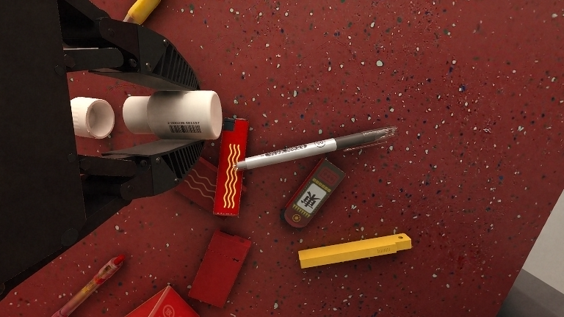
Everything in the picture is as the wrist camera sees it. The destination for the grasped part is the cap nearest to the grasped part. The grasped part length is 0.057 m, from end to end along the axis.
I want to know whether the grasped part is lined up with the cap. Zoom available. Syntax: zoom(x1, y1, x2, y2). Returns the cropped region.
zoom(0, 0, 260, 260)
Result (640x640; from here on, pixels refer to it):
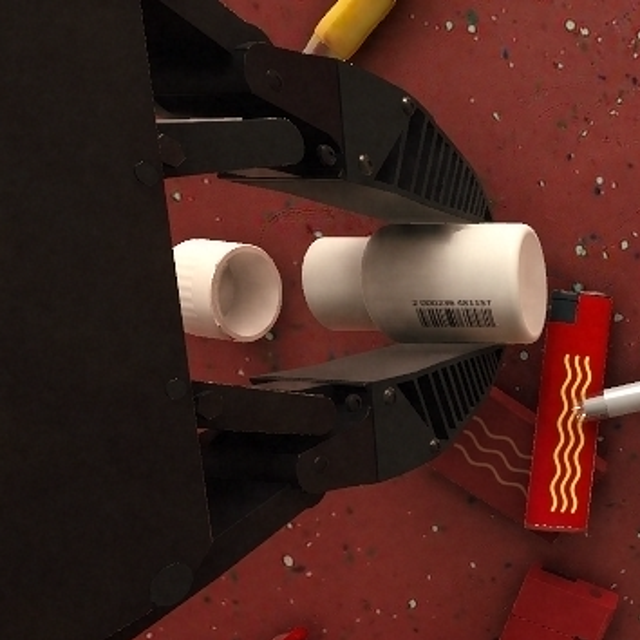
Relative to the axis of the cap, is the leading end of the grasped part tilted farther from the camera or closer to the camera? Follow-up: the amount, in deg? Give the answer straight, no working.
farther, 1.3°
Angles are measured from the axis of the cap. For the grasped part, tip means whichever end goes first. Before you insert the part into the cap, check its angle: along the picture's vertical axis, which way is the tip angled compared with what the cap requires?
Down
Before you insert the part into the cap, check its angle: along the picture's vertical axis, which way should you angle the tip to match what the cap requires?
Up
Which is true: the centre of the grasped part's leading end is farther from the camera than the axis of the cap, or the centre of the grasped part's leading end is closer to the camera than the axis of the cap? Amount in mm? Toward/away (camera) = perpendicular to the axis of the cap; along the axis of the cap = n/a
closer, 16.1 mm
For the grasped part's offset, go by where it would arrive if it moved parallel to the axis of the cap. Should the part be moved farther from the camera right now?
Yes
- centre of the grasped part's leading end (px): [332, 284]
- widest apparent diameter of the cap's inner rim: 85 px
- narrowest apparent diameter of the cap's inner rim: 63 px
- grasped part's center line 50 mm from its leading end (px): [508, 284]
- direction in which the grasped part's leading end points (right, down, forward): [-1.00, 0.00, -0.01]
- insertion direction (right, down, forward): [-0.99, -0.12, -0.05]
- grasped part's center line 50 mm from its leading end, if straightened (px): [508, 307]
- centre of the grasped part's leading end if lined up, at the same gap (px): [362, 308]
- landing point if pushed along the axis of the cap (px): [208, 268]
